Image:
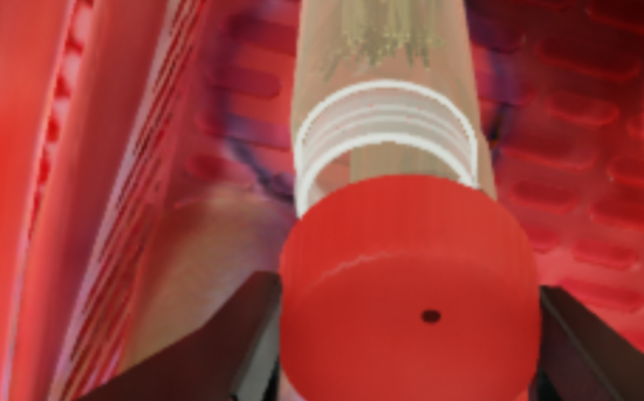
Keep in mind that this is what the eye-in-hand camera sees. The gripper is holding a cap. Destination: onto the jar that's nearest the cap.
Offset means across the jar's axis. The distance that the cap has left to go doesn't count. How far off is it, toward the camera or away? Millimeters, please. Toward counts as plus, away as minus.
+8.8 mm
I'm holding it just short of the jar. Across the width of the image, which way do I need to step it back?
To the left.
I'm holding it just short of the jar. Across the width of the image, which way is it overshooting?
To the right.
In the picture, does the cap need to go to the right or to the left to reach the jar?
It needs to go to the left.
